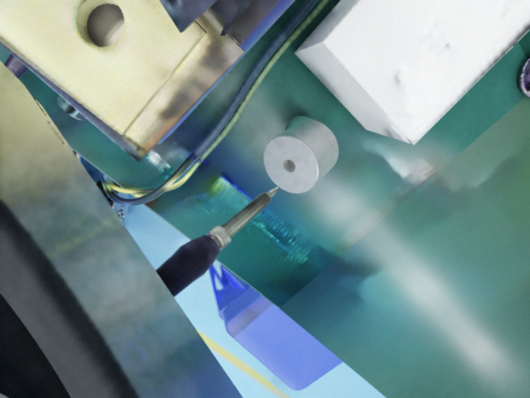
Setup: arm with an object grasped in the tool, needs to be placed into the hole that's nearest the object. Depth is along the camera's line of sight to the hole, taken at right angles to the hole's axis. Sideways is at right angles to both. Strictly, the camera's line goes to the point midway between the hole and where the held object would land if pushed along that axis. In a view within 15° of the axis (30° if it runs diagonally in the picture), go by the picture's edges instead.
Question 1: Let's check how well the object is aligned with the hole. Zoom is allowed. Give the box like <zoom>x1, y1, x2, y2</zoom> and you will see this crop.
<zoom>240, 110, 340, 210</zoom>
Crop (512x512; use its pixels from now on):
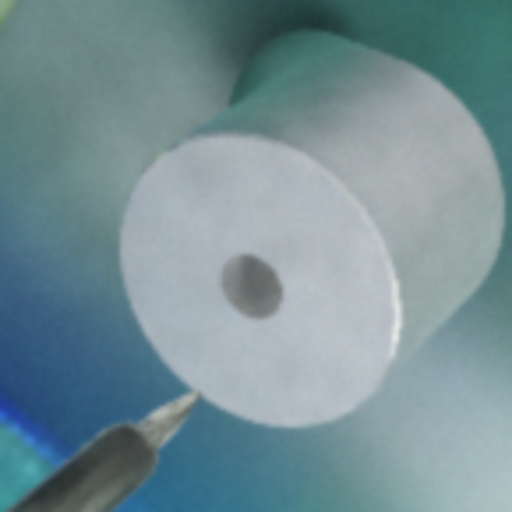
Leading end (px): (198, 393)
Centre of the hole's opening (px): (251, 287)
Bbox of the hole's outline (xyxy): [220, 254, 282, 319]
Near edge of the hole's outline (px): (272, 268)
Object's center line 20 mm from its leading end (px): (113, 465)
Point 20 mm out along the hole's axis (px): (177, 347)
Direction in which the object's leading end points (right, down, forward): [0.57, -0.48, 0.67]
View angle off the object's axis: 45°
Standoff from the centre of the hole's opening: 20.3 mm
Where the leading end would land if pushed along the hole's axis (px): (272, 330)
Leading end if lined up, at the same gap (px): (176, 348)
